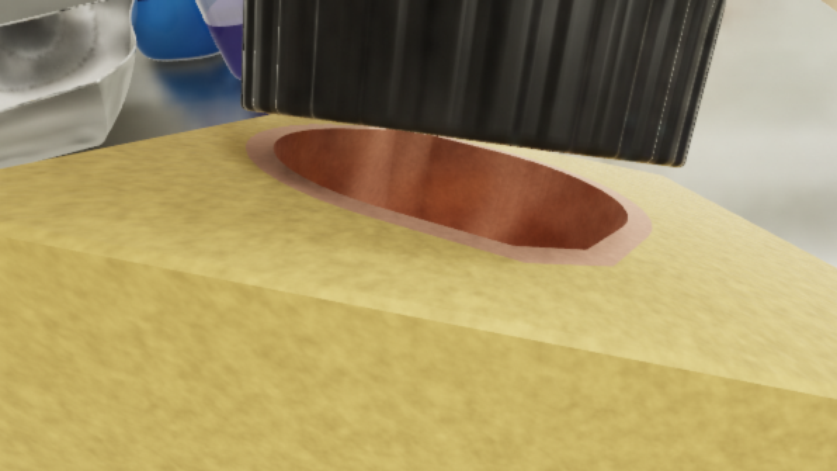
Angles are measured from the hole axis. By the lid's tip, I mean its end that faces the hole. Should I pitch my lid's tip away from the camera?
Yes.
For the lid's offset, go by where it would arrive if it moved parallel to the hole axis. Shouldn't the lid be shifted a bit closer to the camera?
No
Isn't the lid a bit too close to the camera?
Yes
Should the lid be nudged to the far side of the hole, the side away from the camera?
Yes
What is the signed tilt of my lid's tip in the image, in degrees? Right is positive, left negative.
4.1°
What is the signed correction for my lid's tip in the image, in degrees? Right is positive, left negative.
-4.1°
